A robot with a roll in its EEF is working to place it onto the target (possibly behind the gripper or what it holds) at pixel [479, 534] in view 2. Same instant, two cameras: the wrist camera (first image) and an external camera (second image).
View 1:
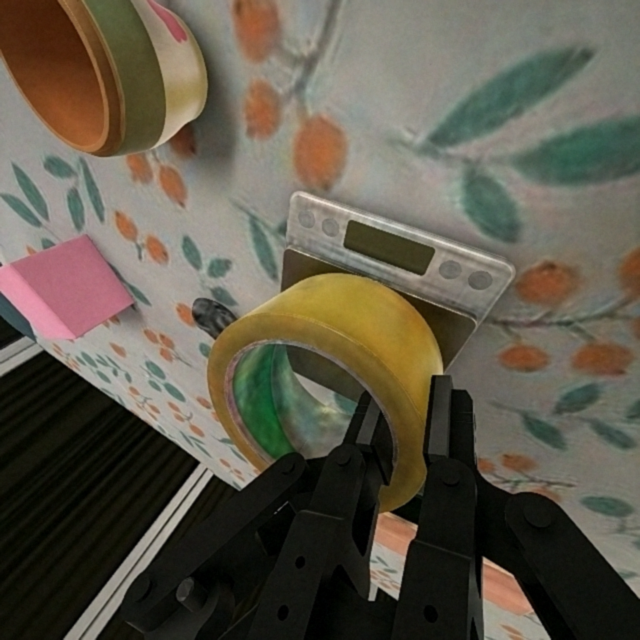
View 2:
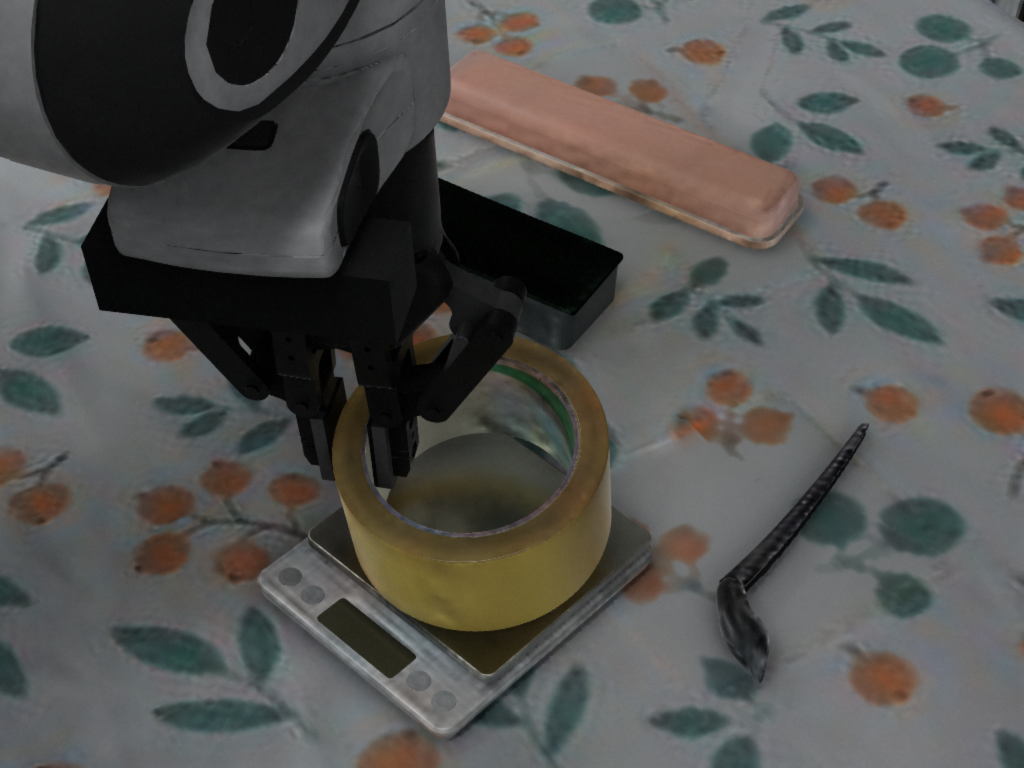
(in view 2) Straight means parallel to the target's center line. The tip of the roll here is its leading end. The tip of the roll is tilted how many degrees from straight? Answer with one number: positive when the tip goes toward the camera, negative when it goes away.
-10.5°
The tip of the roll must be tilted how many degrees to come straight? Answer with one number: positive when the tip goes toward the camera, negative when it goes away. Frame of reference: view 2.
+10.5°
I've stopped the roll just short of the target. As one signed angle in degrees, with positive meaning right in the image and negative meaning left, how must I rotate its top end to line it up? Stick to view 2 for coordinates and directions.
5.7°
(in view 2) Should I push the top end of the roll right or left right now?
Right
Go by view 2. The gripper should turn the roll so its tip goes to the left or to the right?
So the tip goes to the left.
